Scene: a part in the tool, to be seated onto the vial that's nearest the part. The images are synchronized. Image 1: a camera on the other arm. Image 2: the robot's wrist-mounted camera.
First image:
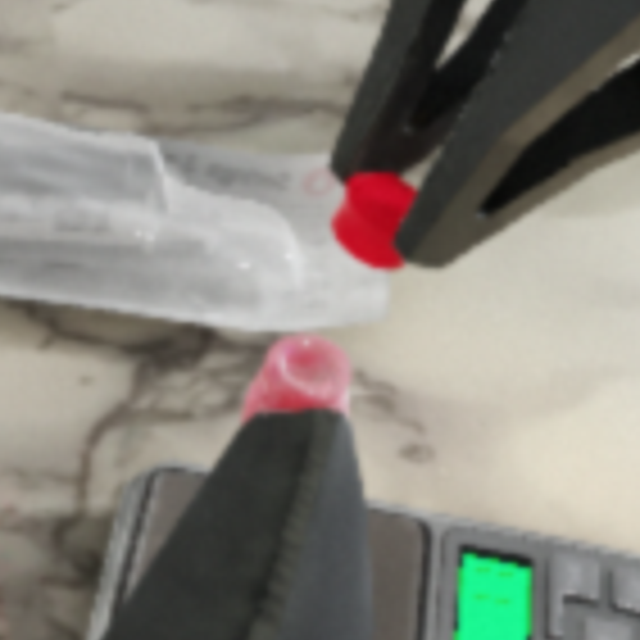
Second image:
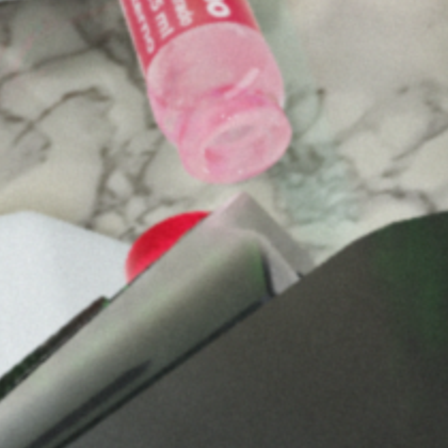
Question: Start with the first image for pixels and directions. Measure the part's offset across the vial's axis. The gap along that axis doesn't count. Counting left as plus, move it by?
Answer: 4 mm
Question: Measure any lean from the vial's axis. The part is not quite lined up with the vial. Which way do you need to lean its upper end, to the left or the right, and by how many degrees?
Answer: To the left, 14°
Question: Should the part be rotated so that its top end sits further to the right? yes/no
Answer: no
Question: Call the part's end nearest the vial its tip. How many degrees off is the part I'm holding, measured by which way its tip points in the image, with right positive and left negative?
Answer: -14°
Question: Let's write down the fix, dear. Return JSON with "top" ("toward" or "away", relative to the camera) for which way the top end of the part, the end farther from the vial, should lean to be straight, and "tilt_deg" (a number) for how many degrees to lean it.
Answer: {"top": "toward", "tilt_deg": 6}
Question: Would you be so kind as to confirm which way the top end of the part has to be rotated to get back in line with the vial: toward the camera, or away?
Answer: Toward
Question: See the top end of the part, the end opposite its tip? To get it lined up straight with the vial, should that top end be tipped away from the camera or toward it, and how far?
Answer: Toward the camera, 6 degrees.
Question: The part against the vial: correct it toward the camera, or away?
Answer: toward the camera
